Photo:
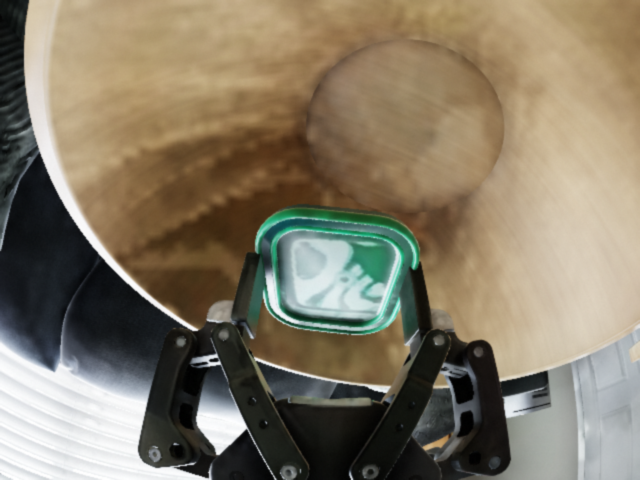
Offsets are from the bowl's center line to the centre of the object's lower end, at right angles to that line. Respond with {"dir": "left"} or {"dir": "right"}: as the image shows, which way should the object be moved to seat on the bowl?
{"dir": "right"}

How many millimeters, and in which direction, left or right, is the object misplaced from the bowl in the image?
37 mm, left

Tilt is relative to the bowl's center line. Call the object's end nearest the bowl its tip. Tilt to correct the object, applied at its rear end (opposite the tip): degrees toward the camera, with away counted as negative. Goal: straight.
-11°

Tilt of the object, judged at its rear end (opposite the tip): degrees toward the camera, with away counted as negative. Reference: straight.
11°

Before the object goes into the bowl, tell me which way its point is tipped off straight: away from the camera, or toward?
Away

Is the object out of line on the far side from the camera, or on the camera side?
On the far side from the camera, 24 mm.
